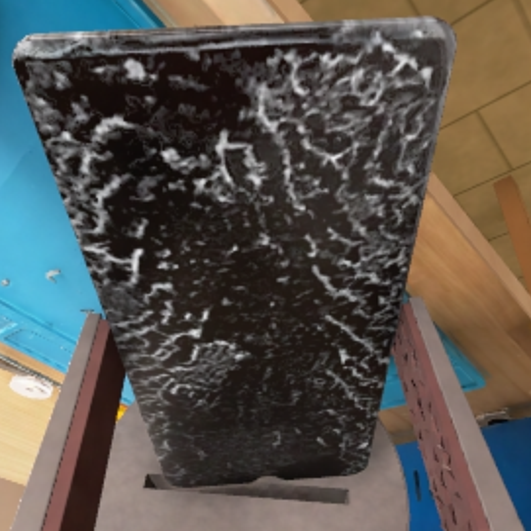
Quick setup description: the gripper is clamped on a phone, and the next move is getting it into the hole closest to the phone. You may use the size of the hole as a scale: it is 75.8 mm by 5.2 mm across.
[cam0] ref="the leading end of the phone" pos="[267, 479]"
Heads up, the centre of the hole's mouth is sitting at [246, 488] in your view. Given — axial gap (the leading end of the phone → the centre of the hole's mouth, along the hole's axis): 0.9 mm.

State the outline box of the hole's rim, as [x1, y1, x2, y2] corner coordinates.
[143, 473, 350, 504]
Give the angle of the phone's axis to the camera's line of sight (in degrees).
23.7
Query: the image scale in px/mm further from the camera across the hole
2.9
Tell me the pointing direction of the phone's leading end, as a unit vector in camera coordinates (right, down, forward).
[0.02, 0.77, 0.64]
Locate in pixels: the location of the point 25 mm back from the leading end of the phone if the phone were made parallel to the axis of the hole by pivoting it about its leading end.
[265, 455]
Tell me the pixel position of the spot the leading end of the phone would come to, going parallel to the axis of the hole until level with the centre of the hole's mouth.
[267, 479]
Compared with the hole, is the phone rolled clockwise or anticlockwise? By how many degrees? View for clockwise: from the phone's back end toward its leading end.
8.3° anticlockwise
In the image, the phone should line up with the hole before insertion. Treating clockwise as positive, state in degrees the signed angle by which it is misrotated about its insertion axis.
-8.3°
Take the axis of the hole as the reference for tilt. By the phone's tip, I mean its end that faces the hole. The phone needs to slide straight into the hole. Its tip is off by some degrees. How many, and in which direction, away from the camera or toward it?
6.9 degrees, toward the camera.
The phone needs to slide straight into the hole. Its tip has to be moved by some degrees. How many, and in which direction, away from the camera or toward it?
6.9 degrees, away from the camera.
